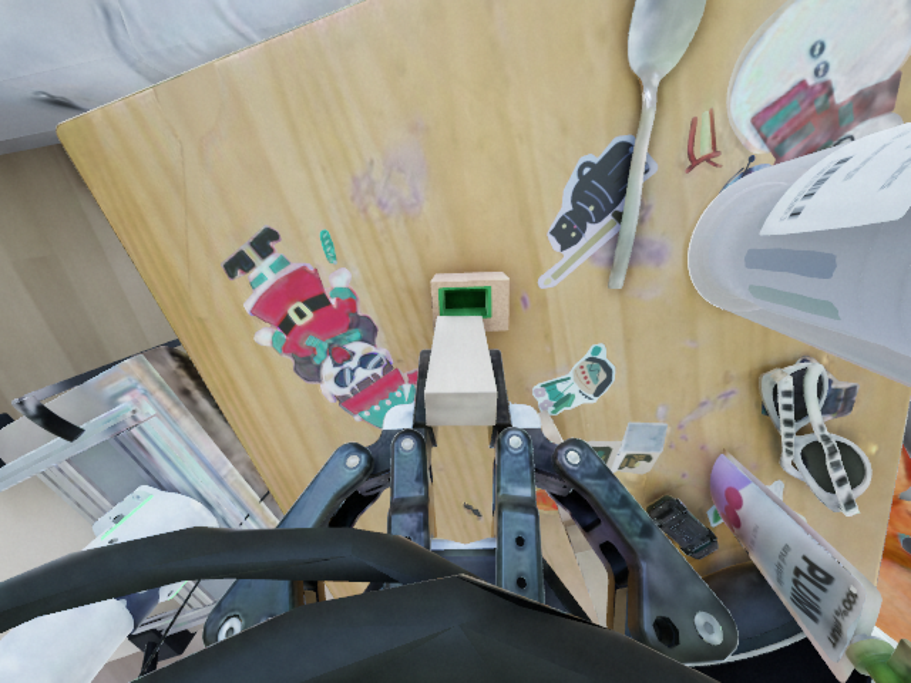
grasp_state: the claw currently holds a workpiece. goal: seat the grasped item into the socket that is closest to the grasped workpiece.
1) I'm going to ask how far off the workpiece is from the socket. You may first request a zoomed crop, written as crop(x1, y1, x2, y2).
crop(400, 260, 590, 450)
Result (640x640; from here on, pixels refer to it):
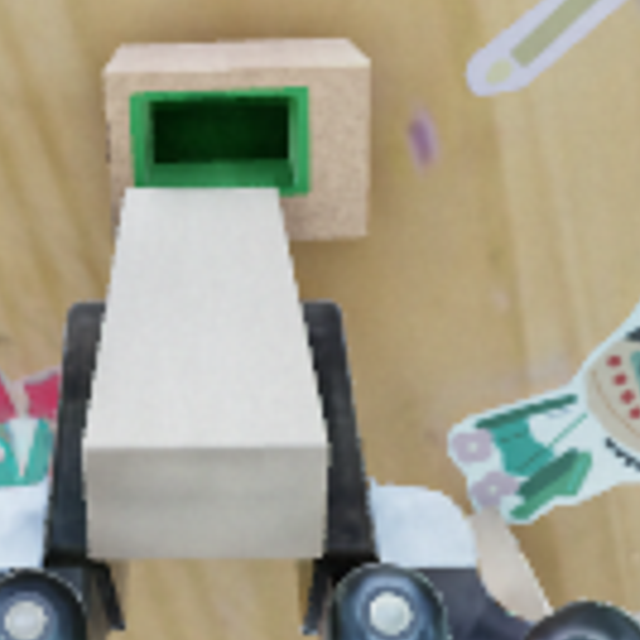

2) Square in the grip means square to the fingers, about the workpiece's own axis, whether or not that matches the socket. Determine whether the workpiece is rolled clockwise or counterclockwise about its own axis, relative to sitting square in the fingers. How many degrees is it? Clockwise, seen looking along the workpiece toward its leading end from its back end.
1° clockwise

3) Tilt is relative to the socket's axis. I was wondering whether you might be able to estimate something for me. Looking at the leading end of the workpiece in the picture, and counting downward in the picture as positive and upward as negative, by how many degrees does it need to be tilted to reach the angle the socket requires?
+6°

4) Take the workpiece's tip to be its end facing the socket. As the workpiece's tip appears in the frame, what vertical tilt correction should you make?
Tip tilted down

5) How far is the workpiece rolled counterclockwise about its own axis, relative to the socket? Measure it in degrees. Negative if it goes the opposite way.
-2

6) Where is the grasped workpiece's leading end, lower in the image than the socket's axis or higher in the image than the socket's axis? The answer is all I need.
lower

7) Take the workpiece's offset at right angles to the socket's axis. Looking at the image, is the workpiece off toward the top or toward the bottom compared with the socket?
It's off toward the bottom of the image.

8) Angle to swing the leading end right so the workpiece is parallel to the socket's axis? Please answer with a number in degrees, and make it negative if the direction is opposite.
+1

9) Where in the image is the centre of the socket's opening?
(220, 144)

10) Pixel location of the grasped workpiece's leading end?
(201, 228)

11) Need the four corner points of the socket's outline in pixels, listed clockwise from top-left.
(141, 100), (297, 94), (297, 187), (146, 192)

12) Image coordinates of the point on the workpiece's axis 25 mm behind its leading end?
(202, 293)

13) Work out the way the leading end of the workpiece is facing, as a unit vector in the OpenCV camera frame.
[0.00, -0.41, 0.91]

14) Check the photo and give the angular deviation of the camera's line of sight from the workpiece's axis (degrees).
22

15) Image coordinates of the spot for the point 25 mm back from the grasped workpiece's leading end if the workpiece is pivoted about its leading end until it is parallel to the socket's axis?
(199, 277)

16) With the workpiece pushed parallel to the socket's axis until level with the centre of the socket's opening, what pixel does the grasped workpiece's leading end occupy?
(201, 216)
